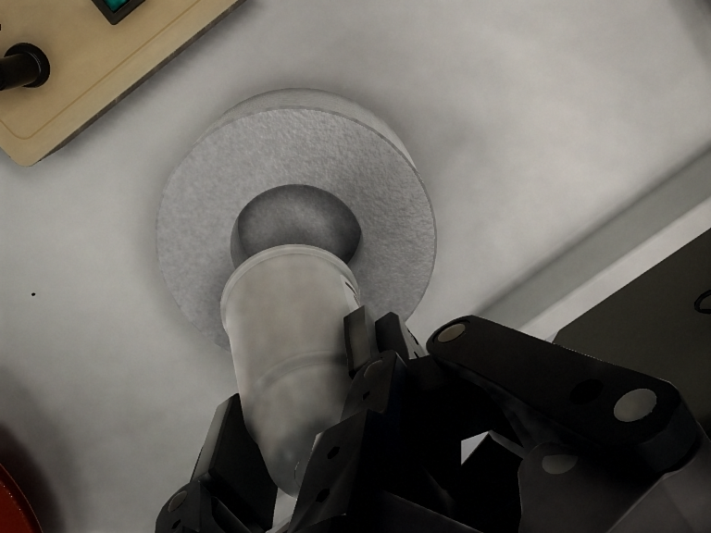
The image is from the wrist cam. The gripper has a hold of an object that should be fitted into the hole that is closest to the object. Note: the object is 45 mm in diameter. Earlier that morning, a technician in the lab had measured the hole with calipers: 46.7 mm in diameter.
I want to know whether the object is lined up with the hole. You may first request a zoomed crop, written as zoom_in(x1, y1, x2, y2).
zoom_in(100, 110, 510, 520)
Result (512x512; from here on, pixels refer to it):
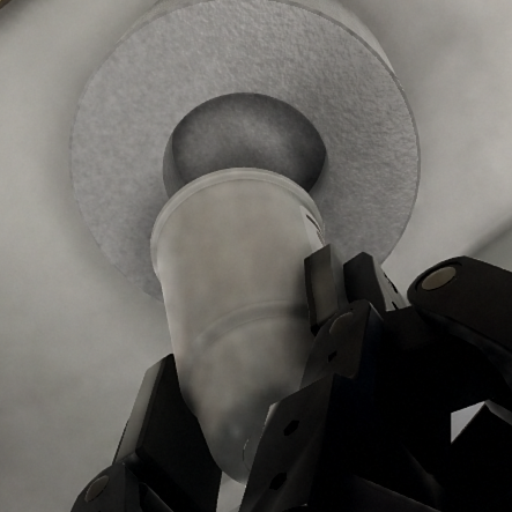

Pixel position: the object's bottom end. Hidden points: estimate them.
(238, 242)

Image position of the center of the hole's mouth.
(246, 173)

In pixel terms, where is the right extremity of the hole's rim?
(328, 183)

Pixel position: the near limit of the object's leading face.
(249, 166)

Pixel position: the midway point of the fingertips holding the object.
(263, 331)

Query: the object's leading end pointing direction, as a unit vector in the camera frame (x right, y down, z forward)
[-0.20, -0.50, 0.84]

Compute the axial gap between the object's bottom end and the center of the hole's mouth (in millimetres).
22.1 mm

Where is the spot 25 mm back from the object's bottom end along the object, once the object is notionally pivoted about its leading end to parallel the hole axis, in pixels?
(232, 290)

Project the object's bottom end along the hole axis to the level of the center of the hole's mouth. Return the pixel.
(242, 208)

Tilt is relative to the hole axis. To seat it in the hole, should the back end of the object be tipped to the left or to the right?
left

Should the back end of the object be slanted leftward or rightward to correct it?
It should be slanted leftward.

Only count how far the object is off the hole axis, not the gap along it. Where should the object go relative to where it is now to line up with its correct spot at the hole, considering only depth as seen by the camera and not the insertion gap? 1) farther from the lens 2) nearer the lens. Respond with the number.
2

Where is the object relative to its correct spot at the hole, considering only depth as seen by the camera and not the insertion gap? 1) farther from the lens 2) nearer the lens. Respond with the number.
1

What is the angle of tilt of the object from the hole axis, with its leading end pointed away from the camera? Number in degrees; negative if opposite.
-6

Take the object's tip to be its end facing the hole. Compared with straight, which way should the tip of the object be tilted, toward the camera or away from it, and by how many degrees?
Away from the camera, 6°
